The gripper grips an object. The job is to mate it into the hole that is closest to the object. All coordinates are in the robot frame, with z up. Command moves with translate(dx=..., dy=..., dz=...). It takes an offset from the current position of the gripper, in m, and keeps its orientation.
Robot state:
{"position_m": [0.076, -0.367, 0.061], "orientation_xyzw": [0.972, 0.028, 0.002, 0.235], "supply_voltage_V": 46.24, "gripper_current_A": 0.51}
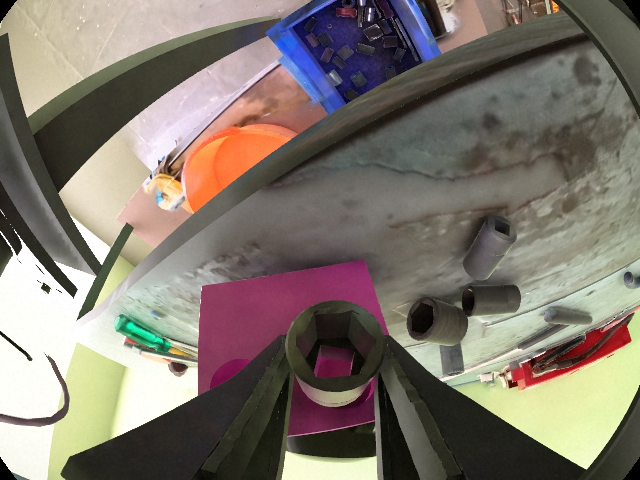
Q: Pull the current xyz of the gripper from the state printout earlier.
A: [0.076, -0.367, 0.061]

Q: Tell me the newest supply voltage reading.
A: 46.24 V
